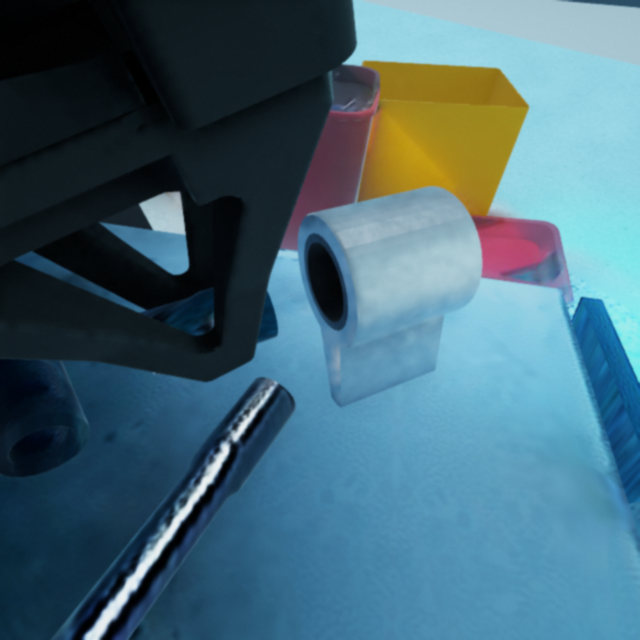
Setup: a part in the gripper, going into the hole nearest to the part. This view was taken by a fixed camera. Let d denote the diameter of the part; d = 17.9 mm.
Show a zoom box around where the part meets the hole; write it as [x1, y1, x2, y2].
[120, 150, 370, 400]
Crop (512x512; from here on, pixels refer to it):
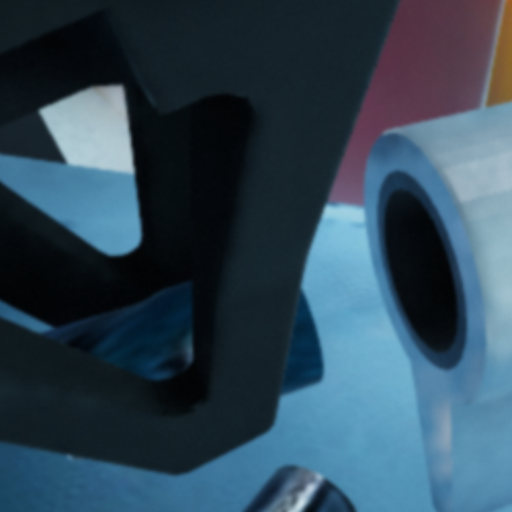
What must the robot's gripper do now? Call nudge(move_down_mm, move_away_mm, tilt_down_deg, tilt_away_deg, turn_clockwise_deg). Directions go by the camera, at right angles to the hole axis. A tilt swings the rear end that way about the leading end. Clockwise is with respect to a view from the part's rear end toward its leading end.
nudge(-1.6, -1.6, -2, -1, 0)
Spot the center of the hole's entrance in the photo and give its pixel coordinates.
(418, 272)
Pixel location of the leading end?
(299, 319)
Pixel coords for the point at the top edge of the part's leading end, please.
(278, 254)
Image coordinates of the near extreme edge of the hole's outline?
(449, 262)
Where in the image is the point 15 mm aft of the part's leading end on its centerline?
(190, 354)
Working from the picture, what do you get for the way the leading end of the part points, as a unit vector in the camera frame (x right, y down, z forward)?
[0.90, -0.31, 0.30]
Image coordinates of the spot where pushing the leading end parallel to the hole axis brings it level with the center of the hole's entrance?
(417, 284)
